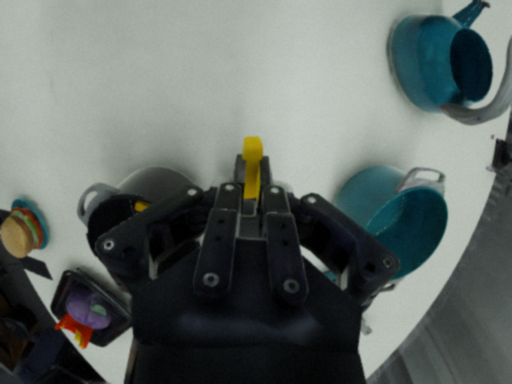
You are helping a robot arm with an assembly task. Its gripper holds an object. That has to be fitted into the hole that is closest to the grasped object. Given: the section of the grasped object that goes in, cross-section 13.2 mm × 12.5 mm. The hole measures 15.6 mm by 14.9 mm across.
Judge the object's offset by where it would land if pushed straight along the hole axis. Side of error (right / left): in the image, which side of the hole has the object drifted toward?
Right
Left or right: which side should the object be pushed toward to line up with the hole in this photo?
left
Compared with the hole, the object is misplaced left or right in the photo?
Right
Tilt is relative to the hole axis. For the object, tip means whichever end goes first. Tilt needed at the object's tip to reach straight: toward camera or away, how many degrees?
Toward, 2.5°
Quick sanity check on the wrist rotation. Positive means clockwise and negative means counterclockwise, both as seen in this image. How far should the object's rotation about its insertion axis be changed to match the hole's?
7.5°
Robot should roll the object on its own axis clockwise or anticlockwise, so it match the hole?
clockwise
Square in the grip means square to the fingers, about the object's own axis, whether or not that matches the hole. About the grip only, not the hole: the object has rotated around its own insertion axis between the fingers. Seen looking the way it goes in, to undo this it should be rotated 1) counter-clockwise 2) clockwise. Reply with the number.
2
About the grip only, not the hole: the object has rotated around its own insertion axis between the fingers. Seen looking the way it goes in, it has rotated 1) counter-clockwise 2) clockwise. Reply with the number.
1
